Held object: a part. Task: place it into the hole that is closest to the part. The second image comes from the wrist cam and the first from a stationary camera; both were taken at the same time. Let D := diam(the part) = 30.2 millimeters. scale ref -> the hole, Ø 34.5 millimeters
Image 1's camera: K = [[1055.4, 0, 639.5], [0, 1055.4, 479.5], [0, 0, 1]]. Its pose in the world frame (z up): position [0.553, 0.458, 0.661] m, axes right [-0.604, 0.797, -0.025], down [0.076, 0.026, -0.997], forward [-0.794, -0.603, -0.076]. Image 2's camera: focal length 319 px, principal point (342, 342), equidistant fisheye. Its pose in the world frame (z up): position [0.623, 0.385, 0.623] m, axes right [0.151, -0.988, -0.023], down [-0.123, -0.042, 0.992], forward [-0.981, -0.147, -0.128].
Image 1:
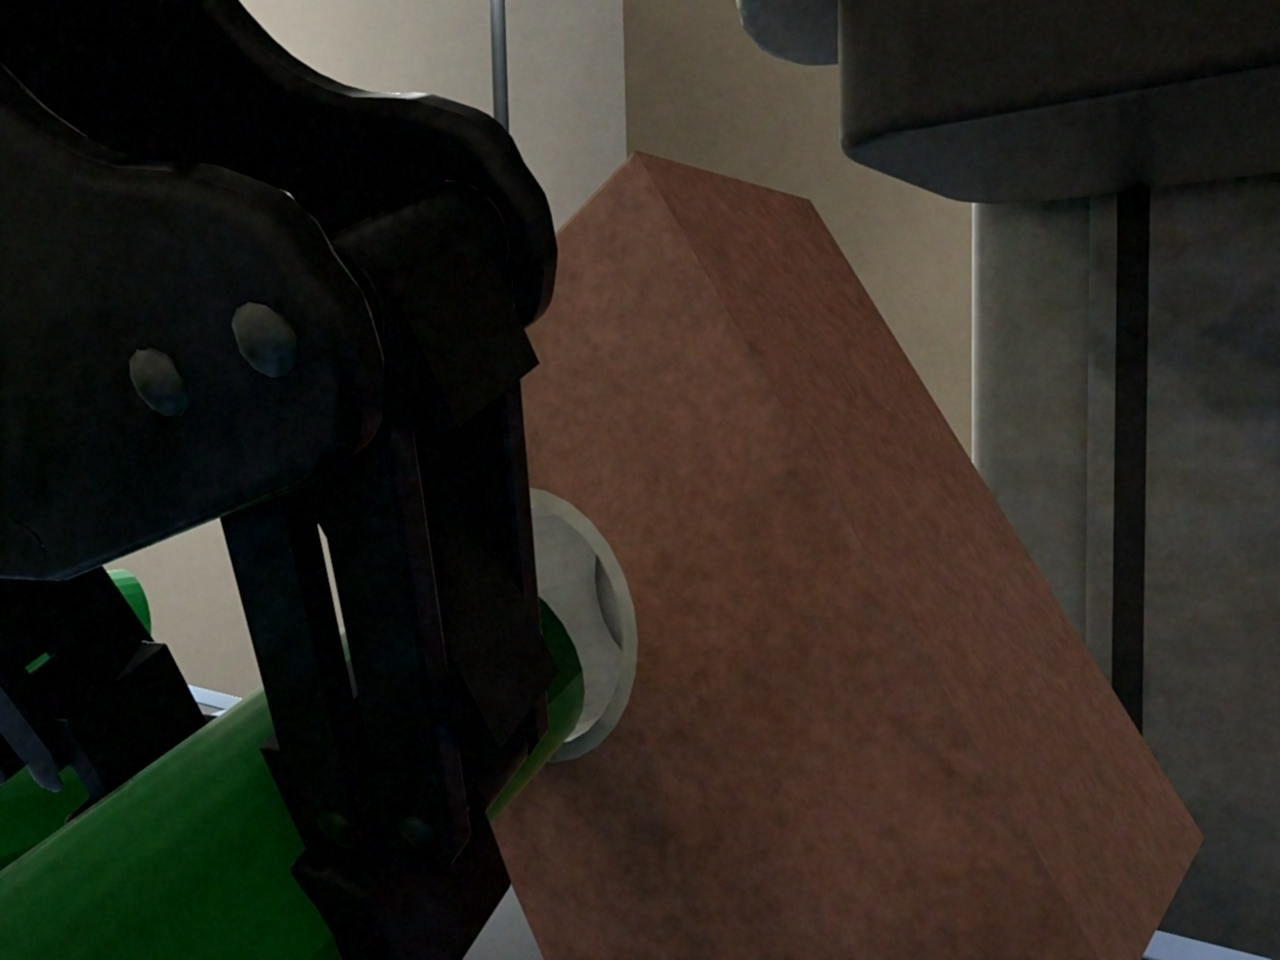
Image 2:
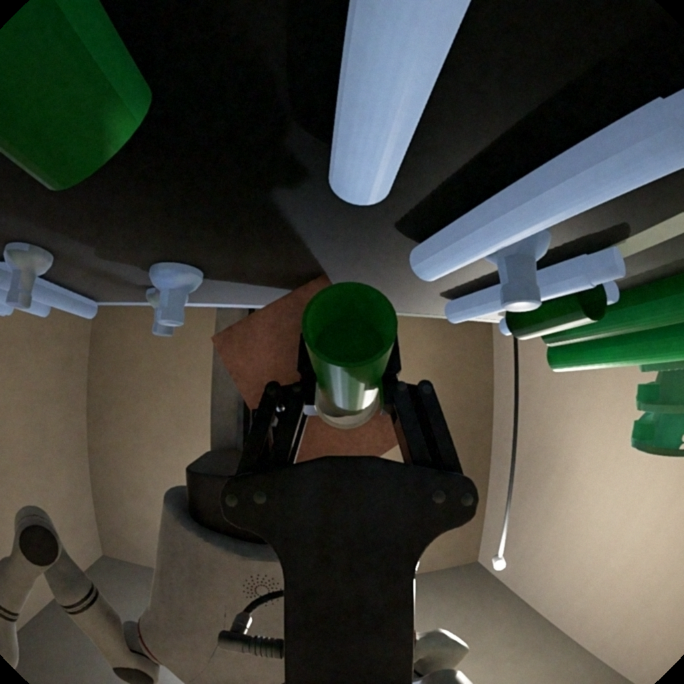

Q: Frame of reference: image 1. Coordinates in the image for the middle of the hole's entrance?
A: (527, 624)
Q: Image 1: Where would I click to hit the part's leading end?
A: (487, 661)
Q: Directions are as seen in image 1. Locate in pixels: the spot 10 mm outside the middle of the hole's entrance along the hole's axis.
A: (476, 638)
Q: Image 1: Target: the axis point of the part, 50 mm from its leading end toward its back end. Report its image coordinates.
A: (205, 916)
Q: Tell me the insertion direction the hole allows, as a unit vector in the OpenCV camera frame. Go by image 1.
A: [0.60, -0.08, 0.79]
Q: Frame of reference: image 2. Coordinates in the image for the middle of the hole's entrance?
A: (346, 394)
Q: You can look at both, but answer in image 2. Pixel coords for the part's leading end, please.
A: (348, 388)
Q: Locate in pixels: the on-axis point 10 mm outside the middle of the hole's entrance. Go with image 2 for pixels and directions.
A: (349, 395)
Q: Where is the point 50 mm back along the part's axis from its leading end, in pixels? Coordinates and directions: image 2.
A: (349, 355)
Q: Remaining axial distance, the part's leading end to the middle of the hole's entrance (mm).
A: 8.4 mm
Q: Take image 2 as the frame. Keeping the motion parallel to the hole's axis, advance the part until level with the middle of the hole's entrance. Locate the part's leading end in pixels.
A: (346, 388)
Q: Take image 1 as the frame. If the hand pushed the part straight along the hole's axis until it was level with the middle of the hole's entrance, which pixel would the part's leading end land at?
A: (529, 648)
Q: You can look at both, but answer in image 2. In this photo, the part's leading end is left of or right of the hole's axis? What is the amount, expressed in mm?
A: left, 0.2 mm
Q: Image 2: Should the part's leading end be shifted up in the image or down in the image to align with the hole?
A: down
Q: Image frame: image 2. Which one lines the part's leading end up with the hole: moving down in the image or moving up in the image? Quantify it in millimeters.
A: down, 3.5 mm
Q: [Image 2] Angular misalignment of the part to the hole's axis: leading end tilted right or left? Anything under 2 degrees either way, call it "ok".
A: right
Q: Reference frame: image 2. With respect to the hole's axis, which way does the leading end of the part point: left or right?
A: right
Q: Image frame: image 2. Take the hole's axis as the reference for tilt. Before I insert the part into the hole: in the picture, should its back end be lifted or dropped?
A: Dropped
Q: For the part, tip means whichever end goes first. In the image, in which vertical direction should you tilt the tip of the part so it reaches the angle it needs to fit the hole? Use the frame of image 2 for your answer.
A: Up
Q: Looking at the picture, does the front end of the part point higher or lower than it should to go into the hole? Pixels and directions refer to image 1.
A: higher
